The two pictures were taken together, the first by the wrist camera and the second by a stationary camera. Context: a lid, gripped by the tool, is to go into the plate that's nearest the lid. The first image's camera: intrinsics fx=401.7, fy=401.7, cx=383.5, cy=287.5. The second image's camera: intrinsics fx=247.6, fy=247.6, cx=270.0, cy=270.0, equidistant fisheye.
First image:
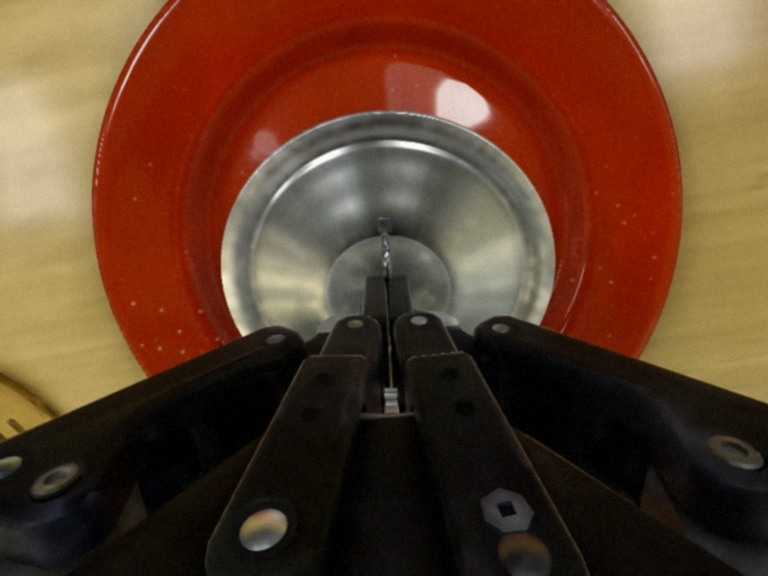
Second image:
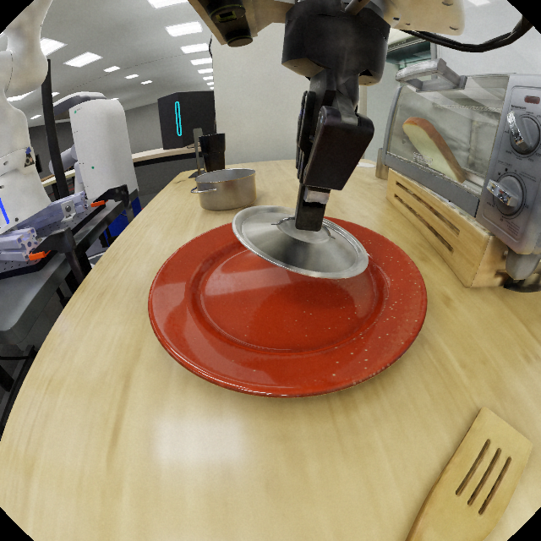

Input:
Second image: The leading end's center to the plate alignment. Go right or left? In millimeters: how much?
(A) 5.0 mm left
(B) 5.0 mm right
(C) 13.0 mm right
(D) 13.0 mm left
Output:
D
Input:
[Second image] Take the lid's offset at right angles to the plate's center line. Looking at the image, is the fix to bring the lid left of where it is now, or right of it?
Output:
The fix is to bring it left.
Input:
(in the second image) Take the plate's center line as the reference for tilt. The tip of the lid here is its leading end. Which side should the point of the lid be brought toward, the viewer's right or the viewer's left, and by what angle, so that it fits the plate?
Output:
The viewer's right, 16°
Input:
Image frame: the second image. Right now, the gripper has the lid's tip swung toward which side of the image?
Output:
Left
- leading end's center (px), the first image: (387, 283)
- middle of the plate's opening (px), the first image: (386, 243)
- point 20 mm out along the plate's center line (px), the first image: (386, 247)
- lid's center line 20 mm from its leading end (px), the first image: (388, 310)
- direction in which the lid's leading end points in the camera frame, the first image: [-0.01, -0.46, 0.89]
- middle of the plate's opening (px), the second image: (286, 264)
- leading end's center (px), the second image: (301, 239)
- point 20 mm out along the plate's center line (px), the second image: (286, 244)
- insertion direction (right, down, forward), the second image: [0.06, 0.82, 0.56]
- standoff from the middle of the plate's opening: 25.3 mm
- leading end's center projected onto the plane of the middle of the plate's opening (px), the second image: (300, 263)
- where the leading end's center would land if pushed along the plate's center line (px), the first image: (387, 273)
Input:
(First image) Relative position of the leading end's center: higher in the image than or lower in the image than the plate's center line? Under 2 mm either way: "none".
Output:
lower
